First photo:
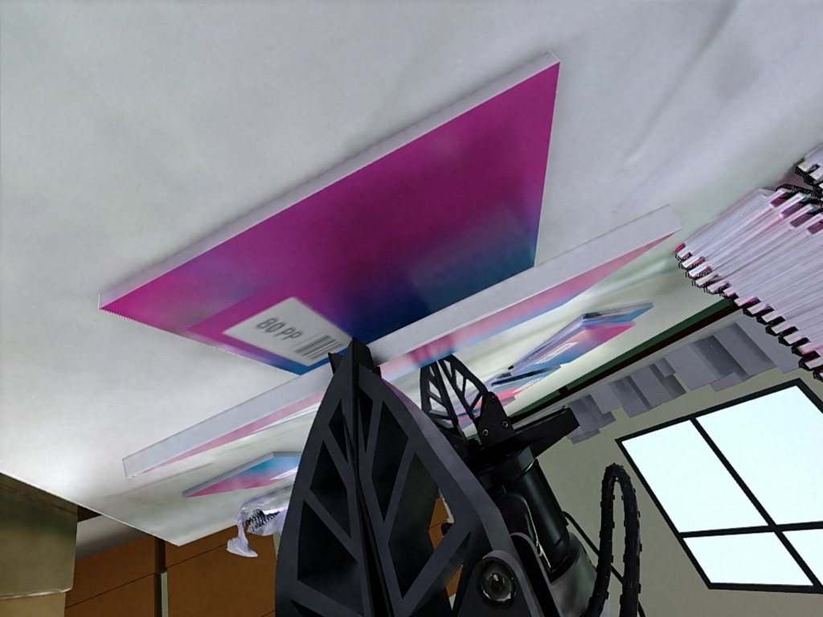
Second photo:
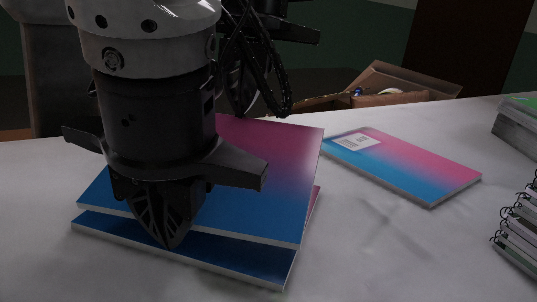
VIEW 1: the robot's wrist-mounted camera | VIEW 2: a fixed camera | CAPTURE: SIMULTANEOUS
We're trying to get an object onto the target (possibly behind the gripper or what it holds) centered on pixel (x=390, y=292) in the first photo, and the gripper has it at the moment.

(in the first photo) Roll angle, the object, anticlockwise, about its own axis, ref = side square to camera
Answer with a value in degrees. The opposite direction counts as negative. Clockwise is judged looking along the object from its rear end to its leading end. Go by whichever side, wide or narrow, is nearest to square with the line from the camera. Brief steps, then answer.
Across its leading end, its midline runs from (269, 415) to (586, 272)
Square to the camera, that would run from (247, 421) to (572, 282)
So it's rolled about 13° anticlockwise
Answer: +13
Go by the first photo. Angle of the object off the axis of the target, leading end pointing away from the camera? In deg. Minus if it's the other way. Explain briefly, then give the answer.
If it were straight, the object would be seen about 70° from end-on
It's seen about 85° from end-on
Its rear end leans 85 - 70 = 15° further from the camera, so its leading end points nearer to the camera
Answer: -15
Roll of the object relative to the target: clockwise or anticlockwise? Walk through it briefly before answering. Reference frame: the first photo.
Across its leading end, its midline runs from (269, 415) to (586, 272)
Matched to the target, that would run from (261, 417) to (582, 275)
So it's rolled about 5° anticlockwise
Answer: anticlockwise
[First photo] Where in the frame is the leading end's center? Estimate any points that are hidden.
(413, 350)
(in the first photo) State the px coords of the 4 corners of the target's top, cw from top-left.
(96, 309), (561, 59), (532, 284), (323, 383)
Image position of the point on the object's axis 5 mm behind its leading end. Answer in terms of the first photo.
(417, 358)
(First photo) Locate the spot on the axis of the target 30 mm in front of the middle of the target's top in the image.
(408, 334)
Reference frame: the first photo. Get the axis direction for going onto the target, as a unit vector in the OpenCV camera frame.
[-0.36, -0.82, 0.44]
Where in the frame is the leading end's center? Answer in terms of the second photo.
(215, 166)
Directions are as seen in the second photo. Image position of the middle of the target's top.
(212, 201)
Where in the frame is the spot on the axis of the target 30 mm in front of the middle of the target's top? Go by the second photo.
(215, 175)
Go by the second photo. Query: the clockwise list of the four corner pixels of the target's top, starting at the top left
(69, 221), (168, 149), (320, 186), (283, 286)
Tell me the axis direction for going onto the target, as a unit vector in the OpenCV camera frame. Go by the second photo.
[-0.13, 0.91, 0.41]
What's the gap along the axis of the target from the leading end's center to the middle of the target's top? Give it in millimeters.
39.9 mm
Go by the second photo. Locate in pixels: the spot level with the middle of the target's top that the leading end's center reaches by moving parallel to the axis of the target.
(212, 201)
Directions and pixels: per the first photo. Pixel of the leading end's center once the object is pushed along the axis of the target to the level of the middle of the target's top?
(389, 292)
